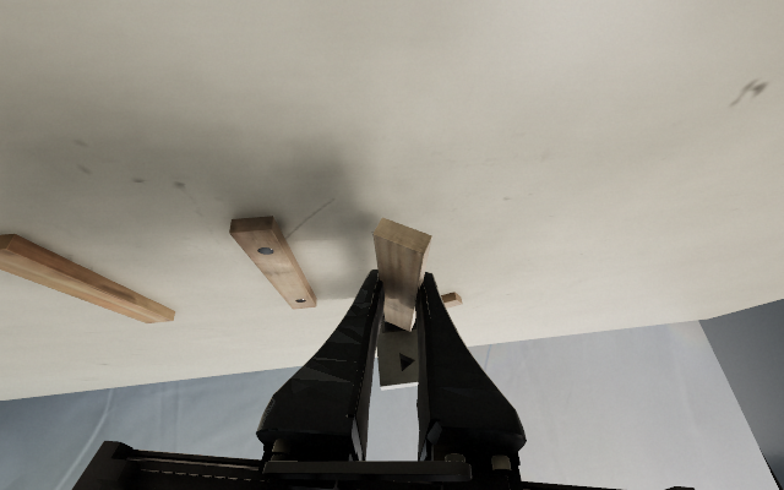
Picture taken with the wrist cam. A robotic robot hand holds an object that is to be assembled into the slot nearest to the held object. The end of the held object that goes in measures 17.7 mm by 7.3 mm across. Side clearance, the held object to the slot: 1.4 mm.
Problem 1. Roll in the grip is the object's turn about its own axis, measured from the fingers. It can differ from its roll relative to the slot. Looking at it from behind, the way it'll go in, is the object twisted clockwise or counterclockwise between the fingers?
clockwise
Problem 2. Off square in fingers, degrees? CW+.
+21°
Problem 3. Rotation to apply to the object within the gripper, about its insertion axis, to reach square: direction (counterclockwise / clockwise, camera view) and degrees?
counterclockwise, 21°
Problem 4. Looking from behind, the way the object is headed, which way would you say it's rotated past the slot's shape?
Clockwise.
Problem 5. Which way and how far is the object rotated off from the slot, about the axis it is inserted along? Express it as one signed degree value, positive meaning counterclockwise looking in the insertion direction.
-31°
